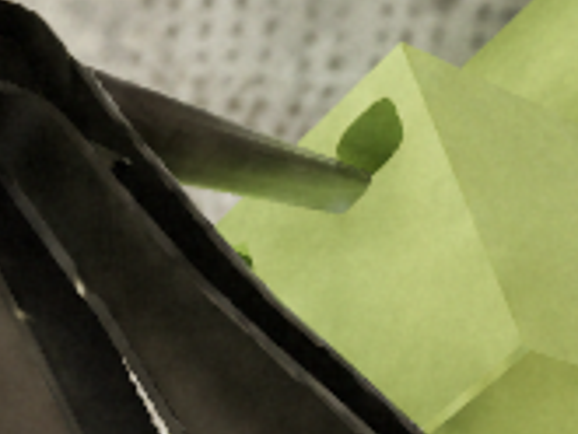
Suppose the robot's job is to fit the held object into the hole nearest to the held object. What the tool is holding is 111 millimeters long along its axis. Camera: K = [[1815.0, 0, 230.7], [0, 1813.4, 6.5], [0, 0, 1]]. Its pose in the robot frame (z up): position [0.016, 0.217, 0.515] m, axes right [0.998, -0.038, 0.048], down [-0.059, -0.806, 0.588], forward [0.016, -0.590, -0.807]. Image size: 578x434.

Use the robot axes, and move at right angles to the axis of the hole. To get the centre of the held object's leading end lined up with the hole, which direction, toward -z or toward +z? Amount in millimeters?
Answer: 6 mm -z
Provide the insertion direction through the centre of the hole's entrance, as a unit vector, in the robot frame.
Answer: [0.75, -0.63, -0.21]
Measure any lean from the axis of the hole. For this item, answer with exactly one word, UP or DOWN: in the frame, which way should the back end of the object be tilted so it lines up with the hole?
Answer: UP
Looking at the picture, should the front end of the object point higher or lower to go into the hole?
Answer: lower
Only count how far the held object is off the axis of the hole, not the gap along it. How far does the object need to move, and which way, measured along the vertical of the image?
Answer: 5 mm toward the top
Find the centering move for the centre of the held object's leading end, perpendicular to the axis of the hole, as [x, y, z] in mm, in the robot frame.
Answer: [0.2, 2.2, -5.8]
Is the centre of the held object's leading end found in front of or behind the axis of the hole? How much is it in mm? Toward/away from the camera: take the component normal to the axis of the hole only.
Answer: 4 mm in front
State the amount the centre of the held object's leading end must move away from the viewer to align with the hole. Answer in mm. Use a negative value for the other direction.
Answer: +4
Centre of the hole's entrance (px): [369, 142]
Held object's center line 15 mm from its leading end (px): [226, 157]
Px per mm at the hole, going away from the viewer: 6.7
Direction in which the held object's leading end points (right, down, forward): [0.79, 0.27, 0.55]
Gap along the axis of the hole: 2 mm
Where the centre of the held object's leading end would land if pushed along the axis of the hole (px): [373, 200]
